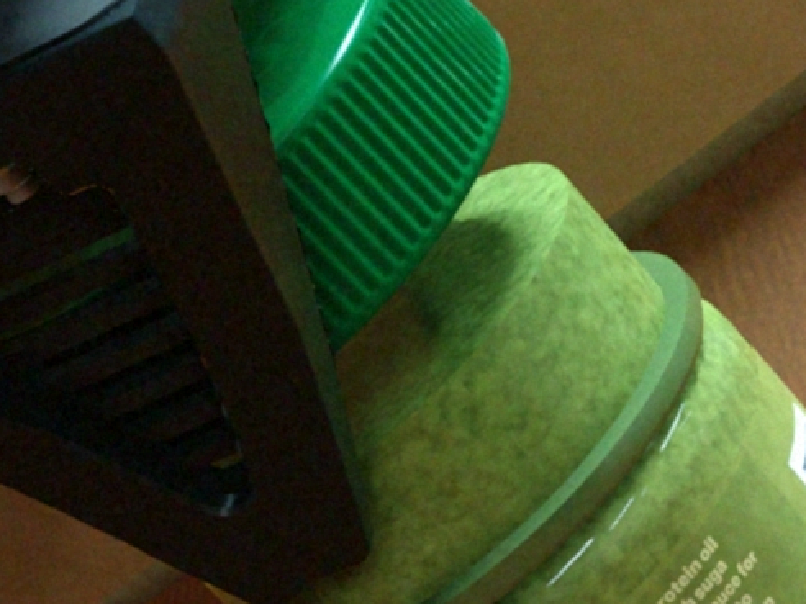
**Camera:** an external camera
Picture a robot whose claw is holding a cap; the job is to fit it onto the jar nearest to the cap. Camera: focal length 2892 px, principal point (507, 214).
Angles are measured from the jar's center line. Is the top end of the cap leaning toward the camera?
Yes
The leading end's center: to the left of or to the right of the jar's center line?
Right
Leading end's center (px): (271, 241)
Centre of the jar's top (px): (356, 346)
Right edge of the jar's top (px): (557, 164)
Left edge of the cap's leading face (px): (49, 458)
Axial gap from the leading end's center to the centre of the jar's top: 15 mm
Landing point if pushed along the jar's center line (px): (361, 341)
